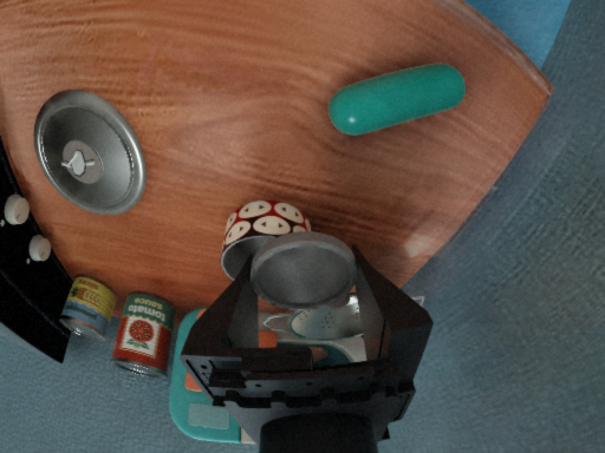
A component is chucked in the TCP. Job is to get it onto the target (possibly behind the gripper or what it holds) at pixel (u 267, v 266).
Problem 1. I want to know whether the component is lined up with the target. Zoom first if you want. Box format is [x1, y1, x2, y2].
[170, 130, 440, 400]
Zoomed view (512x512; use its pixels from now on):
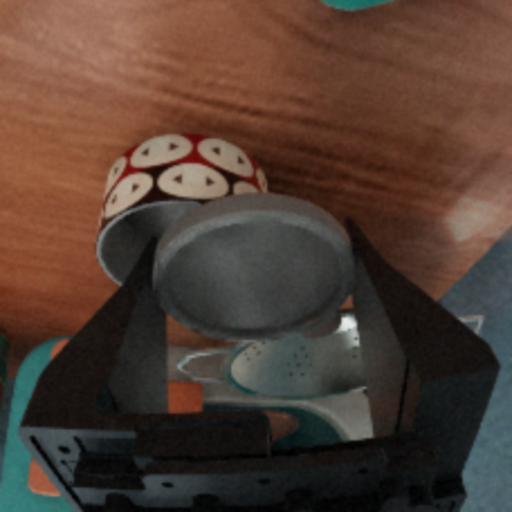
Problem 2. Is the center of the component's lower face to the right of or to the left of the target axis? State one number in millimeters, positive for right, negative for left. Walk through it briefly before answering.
Leading end at x=253, y=267, target at x=184, y=259
Gap along the axis ≈ 5.9 mm
Pushed straight on, it lands at x=252, y=253
Its miss has a component of 68.3 px right
Scale that way ≈ 2.89 px/mm
Offset = 68.3 / 2.89 = 23.6 mm
Final answer: 23.6
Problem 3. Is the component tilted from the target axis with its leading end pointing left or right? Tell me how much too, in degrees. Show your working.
Leading end at x=253, y=267
10 mm back along its center line: x=255, y=290
If it were straight, that would be at x=255, y=292
The difference has a component of 0.4 px left
At about 3.08 px/mm, that's 0.4 / 3.08 = 0.1 mm
Its rear end leans asin(0.1 / 10) = 1° that way, so its leading end points right
Final answer: 1 deg right
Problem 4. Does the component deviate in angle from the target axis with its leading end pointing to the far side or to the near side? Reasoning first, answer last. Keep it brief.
If it were straight, the component would be seen about 56° from end-on
It's seen about 49° from end-on
Its rear end leans 56 - 49 = 7° to the near side, so its leading end points to the far side
Final answer: Far side
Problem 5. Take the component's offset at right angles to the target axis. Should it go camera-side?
No.
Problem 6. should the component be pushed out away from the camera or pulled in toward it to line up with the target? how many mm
pushed out away from the camera, 2.9 mm
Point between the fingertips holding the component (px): x=255, y=240
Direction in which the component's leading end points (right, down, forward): [-0.05, -0.63, 0.78]
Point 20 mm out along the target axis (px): x=183, y=309
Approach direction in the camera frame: [-0.06, -0.72, 0.69]
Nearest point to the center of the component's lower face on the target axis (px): x=184, y=273
